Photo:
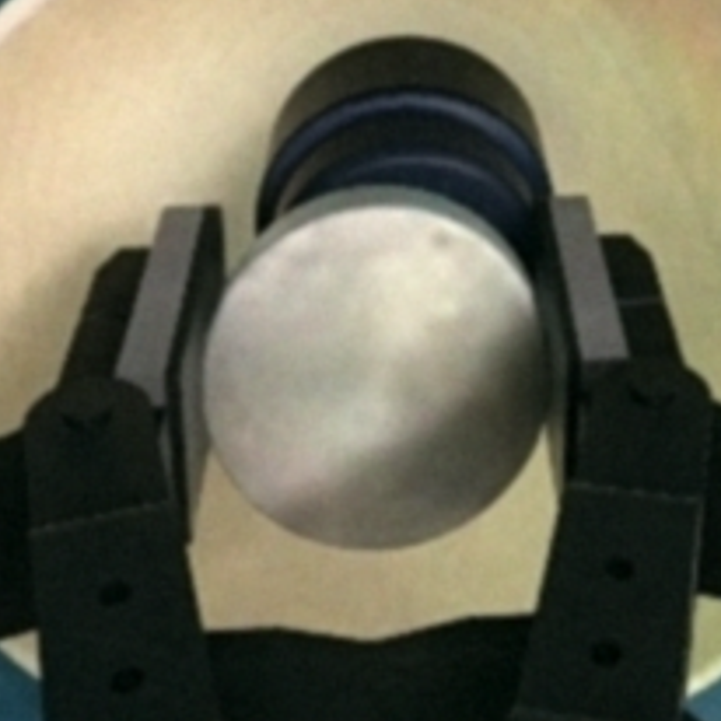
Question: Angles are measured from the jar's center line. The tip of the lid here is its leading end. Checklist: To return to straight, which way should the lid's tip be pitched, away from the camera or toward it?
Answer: The tip should be pitched 15.6° toward the camera.
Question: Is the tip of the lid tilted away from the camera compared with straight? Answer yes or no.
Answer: yes
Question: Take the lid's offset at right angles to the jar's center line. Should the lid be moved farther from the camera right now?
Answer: No
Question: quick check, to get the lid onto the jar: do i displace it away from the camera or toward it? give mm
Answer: toward the camera, 5 mm
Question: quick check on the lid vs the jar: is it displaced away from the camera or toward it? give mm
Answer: away from the camera, 5 mm
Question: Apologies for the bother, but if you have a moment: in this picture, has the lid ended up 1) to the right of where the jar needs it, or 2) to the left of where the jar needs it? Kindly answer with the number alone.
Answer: 2
